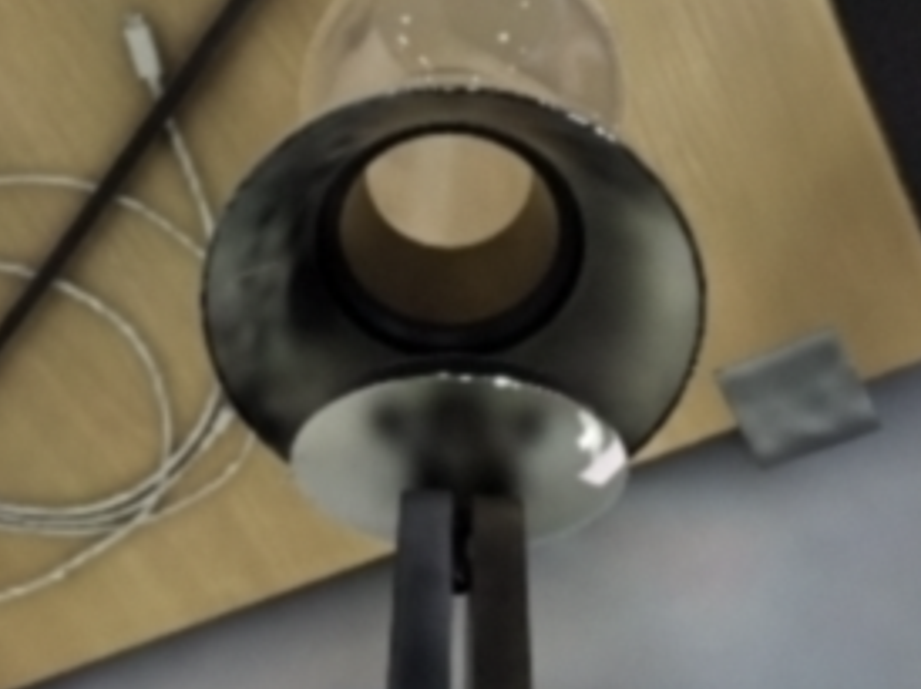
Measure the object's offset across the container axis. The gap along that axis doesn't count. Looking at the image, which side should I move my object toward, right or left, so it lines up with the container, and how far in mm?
Left, 1.3 mm
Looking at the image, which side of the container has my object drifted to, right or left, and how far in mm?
Right, 1.3 mm
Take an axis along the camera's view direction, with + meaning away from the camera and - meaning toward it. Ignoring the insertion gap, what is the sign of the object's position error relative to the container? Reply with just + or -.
+
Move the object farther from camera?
No
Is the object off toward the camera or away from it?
away
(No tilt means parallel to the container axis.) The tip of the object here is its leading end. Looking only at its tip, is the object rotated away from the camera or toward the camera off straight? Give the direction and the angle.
Toward the camera, 19°
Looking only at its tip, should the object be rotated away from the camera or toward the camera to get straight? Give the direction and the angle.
Away from the camera, 19°
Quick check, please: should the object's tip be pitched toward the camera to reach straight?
No
